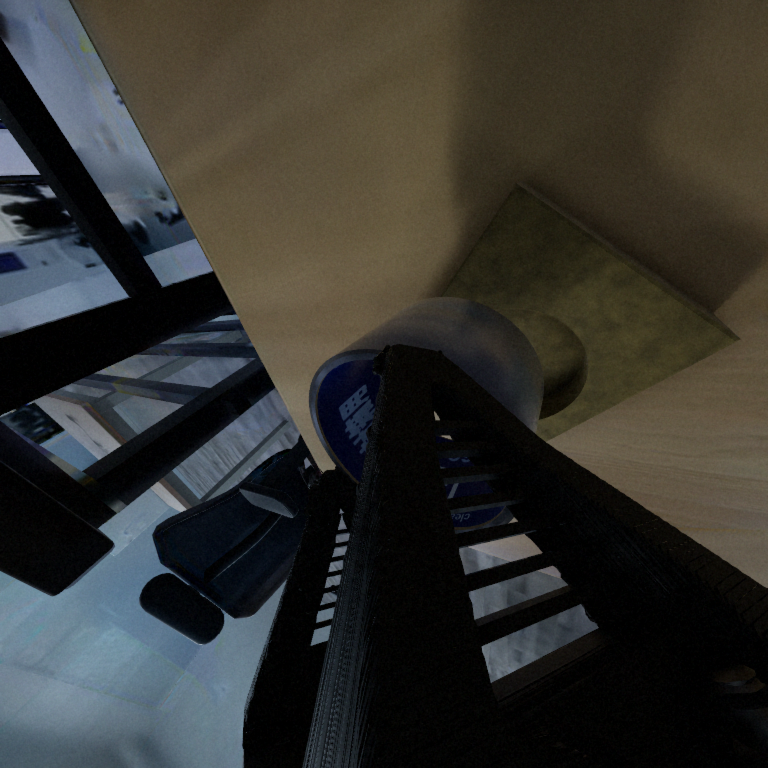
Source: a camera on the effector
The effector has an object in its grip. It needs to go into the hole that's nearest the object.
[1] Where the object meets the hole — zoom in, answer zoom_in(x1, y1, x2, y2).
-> zoom_in(310, 110, 730, 530)
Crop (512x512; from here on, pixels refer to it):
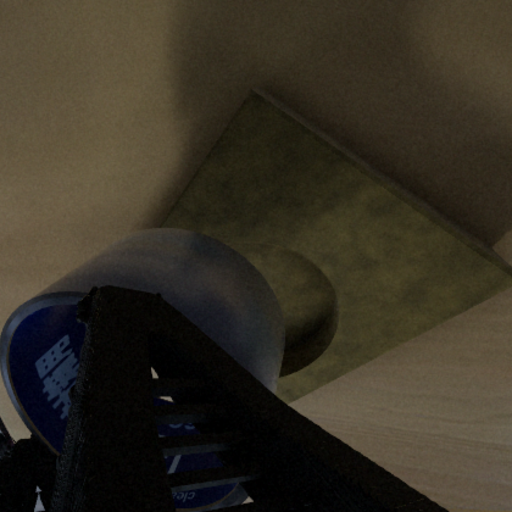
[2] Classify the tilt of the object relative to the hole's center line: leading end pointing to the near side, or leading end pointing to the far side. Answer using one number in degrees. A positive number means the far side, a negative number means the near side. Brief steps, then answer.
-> Leading end at x=167, y=330
10 mm back along its center line: x=158, y=343
If it were straight, that would be at x=160, y=345
The difference has a component of 0.6 px to the near side
At about 1.99 px/mm, that's 0.6 / 1.99 = 0.3 mm
Its rear end leans asin(0.3 / 10) = 2° that way, so its leading end points to the far side
Answer: +2
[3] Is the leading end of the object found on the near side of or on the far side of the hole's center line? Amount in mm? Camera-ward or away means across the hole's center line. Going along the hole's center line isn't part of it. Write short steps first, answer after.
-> Leading end at x=167, y=330, hole at x=239, y=319
Gap along the axis ≈ 51.3 mm
Pushed straight in, it lands at x=194, y=275
Its miss has a component of 30.1 px to the near side
Scale that way ≈ 1.7 px/mm
Offset = 30.1 / 1.7 = 17.7 mm
Answer: 17.7 mm to the near side
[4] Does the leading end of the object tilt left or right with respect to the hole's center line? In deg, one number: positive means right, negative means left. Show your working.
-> Leading end at x=167, y=330
10 mm back along its center line: x=158, y=343
If it were straight, that would be at x=160, y=345
The difference has a component of 2.3 px left
At about 2.62 px/mm, that's 2.3 / 2.62 = 0.9 mm
Its rear end leans asin(0.9 / 10) = 5° that way, so its leading end points right
Answer: +5
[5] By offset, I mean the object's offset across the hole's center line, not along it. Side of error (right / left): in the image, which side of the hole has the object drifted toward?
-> Left
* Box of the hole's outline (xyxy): [160, 241, 339, 380]
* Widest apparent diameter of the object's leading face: 213 px
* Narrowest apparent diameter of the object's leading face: 171 px
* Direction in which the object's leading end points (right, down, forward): [0.51, -0.51, 0.70]
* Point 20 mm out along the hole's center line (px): x=234, y=341
